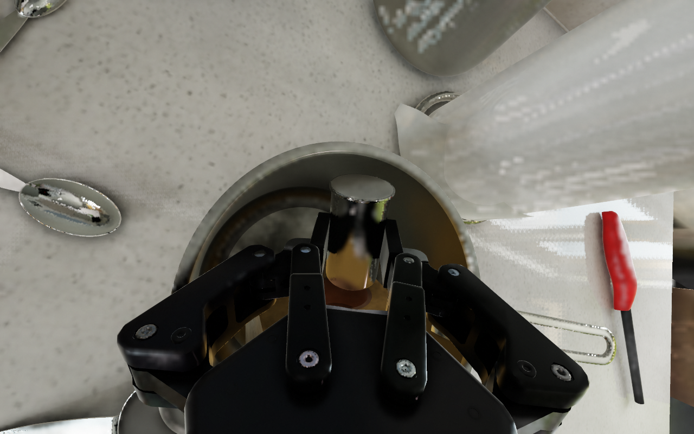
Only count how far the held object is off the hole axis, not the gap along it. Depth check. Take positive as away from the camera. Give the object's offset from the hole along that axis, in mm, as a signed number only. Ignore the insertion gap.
+8.3
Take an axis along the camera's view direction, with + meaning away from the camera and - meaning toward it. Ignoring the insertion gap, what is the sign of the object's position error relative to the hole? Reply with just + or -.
+
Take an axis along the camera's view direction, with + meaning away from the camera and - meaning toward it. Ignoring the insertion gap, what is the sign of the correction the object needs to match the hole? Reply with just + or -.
-
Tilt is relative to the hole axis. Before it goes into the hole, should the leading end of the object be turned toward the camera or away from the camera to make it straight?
toward
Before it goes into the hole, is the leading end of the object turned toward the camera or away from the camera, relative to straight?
away
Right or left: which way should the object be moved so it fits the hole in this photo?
left
